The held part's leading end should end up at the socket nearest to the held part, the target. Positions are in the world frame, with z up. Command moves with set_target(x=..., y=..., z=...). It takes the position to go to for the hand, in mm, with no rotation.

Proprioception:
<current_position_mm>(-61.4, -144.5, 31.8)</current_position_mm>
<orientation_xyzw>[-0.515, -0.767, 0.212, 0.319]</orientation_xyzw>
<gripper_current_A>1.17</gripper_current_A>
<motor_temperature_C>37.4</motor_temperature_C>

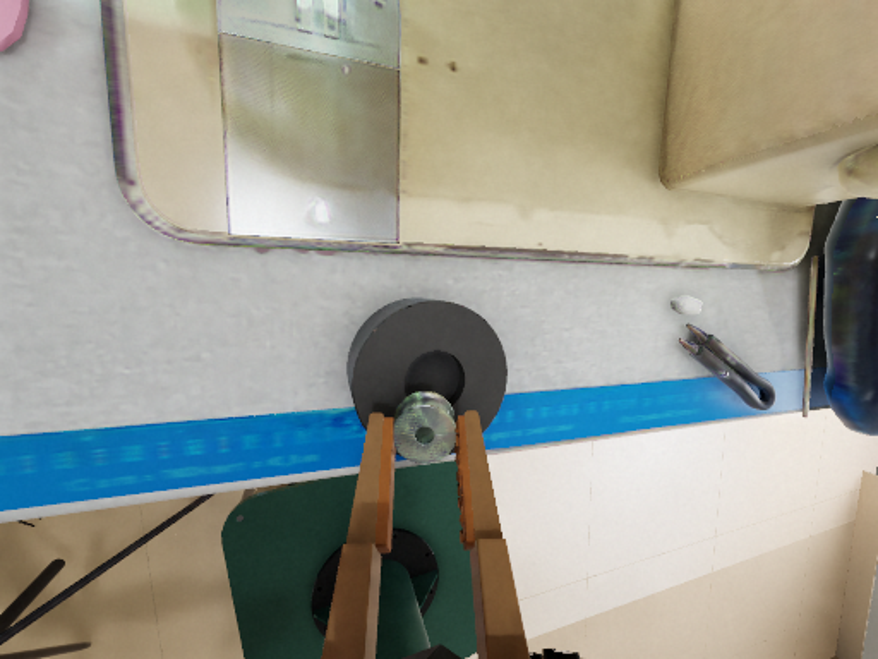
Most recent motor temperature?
37.4 C
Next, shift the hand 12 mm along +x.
set_target(x=-49.4, y=-144.5, z=31.8)
